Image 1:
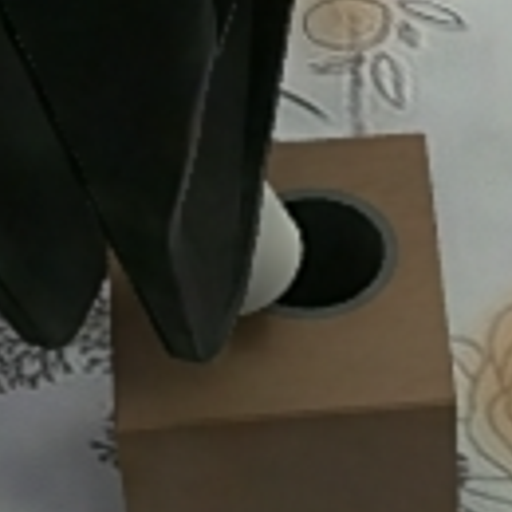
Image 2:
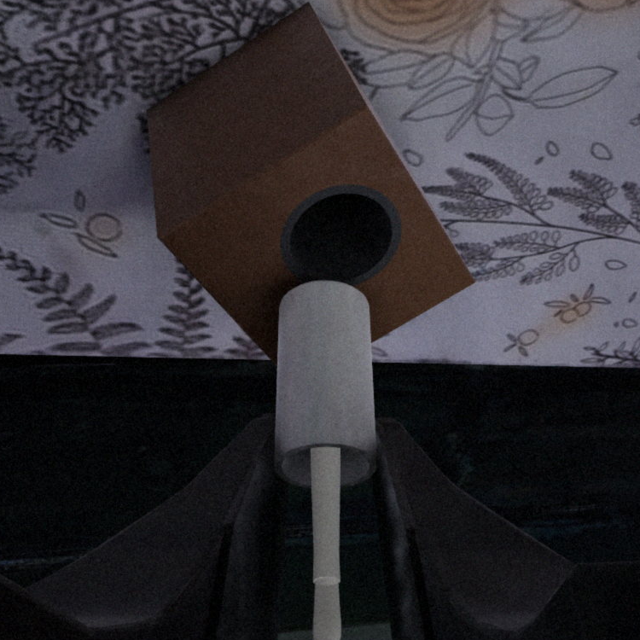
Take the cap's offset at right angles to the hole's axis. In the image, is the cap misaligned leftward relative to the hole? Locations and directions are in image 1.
Yes
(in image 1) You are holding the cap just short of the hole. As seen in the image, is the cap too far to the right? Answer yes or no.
No
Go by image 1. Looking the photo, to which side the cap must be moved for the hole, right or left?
Right
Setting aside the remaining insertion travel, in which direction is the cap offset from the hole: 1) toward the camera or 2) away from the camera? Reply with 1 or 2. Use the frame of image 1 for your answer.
1
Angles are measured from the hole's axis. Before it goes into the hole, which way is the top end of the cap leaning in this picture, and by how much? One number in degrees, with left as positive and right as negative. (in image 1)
17°
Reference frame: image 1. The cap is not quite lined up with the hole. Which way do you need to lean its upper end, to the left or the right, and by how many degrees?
To the right, 17°
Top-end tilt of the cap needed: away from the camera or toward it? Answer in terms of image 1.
The top end needs tilting 8° away from the camera.
